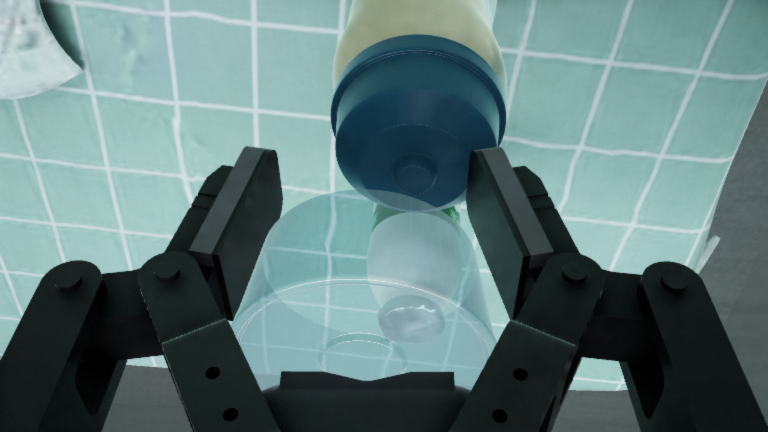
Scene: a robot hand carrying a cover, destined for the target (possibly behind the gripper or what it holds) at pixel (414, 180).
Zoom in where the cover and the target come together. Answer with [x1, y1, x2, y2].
[210, 50, 540, 380]
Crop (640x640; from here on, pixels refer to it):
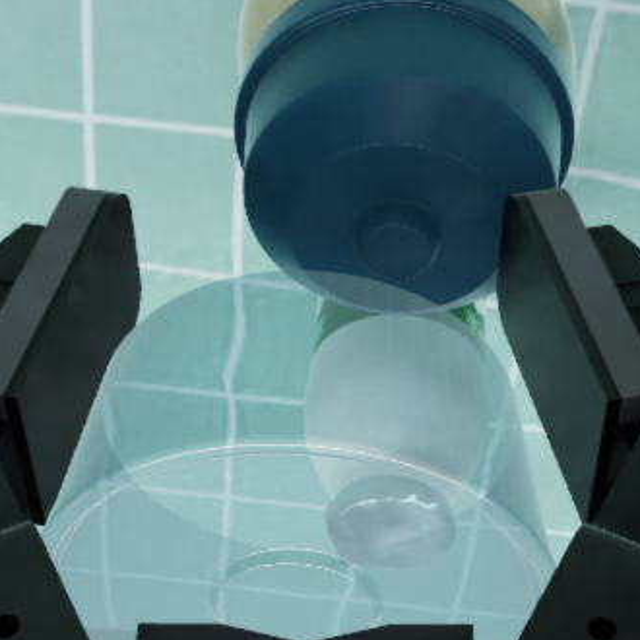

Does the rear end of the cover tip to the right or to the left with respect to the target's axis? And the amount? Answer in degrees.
Right, 1 deg

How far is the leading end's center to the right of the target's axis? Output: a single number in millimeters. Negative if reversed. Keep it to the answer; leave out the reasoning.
-9.0

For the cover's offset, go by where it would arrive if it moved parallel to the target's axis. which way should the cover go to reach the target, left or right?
right

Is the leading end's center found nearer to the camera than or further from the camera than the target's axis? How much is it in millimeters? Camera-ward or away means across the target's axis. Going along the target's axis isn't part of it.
Nearer, 2.8 mm

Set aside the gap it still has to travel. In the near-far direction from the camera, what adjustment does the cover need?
Move it farther from the camera.

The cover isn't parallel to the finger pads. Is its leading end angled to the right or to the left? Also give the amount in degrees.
Right, 2 deg

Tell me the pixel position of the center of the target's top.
(396,253)

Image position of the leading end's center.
(309,424)

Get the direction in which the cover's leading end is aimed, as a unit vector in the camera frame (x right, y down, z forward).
[0.04, -0.70, 0.72]

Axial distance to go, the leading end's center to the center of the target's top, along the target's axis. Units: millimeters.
33.2 mm

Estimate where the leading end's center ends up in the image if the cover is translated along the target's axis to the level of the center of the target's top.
(328,232)

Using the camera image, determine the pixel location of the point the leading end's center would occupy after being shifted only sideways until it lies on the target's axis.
(386,446)

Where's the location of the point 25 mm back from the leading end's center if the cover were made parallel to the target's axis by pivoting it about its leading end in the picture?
(290,607)
